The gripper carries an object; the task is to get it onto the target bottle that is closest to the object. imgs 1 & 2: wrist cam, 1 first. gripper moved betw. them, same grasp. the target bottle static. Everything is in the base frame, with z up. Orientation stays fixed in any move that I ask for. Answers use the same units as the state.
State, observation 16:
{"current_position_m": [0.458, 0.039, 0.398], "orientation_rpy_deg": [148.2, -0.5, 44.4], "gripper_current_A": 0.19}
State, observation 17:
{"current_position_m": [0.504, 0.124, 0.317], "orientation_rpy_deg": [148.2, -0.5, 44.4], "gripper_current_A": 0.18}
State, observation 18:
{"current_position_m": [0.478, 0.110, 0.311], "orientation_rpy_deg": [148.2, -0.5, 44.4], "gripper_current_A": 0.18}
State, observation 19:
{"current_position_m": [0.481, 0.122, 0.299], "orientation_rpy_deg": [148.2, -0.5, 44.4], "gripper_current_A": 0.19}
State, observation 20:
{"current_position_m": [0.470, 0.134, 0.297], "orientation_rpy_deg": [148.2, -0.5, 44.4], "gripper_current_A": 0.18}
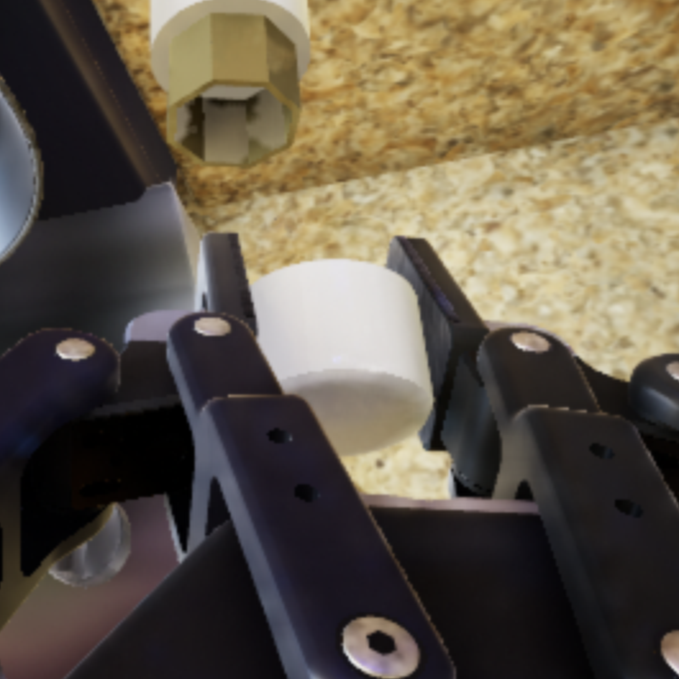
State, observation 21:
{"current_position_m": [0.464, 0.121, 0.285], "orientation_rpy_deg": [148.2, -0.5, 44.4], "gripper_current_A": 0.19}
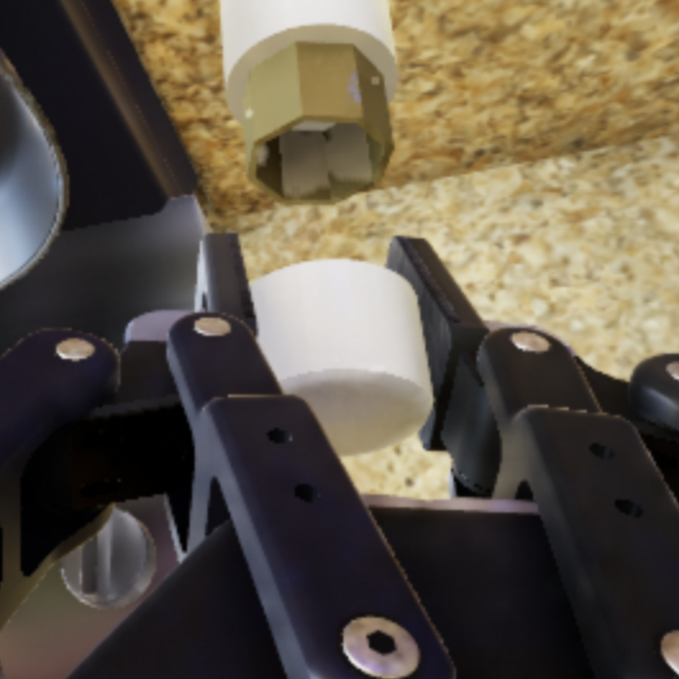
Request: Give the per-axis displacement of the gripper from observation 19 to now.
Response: [-0.017, -0.001, -0.014]
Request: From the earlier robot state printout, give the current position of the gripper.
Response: [0.464, 0.121, 0.285]
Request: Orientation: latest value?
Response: [148.2, -0.5, 44.4]
